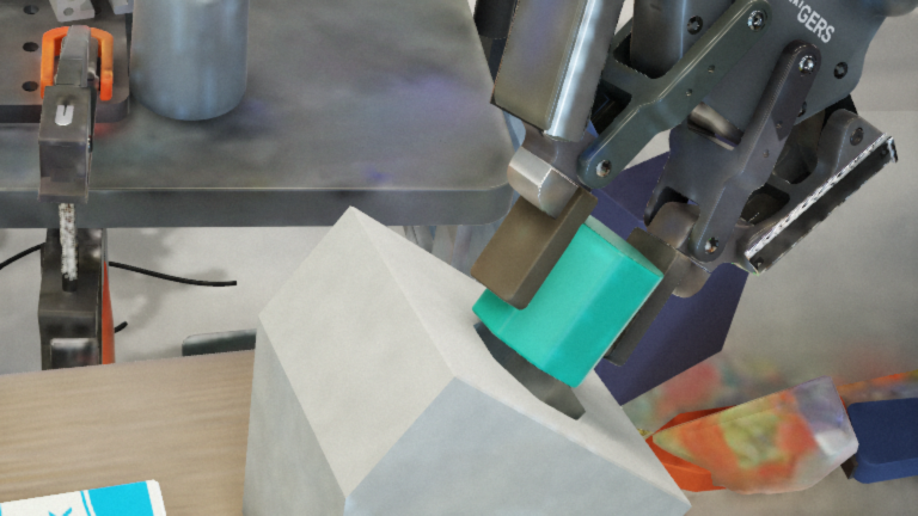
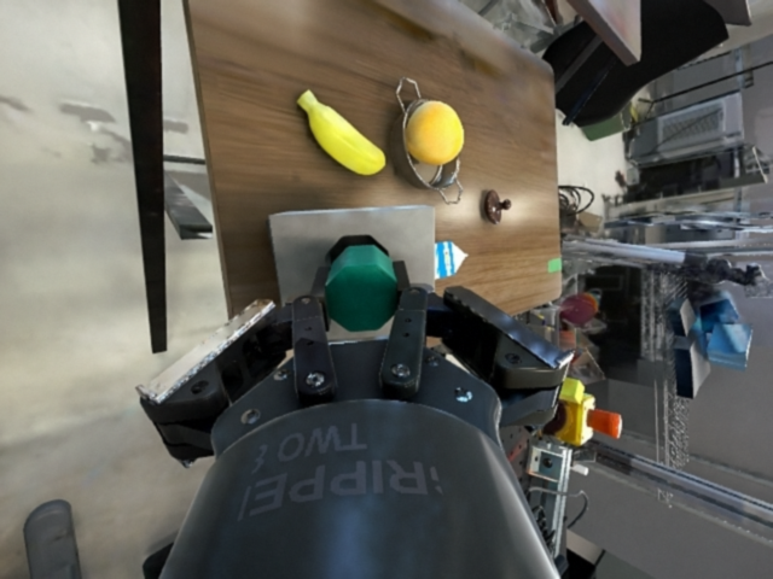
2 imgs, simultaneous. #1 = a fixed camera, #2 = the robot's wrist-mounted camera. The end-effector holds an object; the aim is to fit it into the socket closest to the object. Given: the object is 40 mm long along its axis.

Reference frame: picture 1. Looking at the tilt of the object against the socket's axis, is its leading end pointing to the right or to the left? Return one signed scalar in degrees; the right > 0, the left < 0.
+5
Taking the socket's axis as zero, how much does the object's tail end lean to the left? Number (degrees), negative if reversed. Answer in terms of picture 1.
+5
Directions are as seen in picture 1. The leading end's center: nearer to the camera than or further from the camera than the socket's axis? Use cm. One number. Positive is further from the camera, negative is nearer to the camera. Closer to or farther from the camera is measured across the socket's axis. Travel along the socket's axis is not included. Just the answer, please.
+0.10
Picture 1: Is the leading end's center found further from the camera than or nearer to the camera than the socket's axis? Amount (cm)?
0.10 cm further
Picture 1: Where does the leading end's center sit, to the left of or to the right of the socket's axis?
Left
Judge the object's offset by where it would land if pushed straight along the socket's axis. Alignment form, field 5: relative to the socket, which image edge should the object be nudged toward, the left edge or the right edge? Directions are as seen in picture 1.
Right edge
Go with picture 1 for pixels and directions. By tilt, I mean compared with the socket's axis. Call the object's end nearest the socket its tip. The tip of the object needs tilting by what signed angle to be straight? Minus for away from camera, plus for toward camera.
-4°
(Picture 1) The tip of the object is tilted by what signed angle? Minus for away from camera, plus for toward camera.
+4°
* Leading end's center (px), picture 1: (526, 347)
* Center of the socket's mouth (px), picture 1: (530, 369)
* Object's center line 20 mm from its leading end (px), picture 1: (568, 291)
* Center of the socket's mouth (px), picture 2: (357, 266)
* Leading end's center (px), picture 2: (362, 273)
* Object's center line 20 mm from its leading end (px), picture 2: (362, 286)
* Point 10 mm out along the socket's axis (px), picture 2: (357, 270)
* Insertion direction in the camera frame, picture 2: [-0.05, -0.29, 0.96]
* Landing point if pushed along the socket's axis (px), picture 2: (362, 272)
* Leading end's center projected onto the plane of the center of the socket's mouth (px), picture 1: (517, 356)
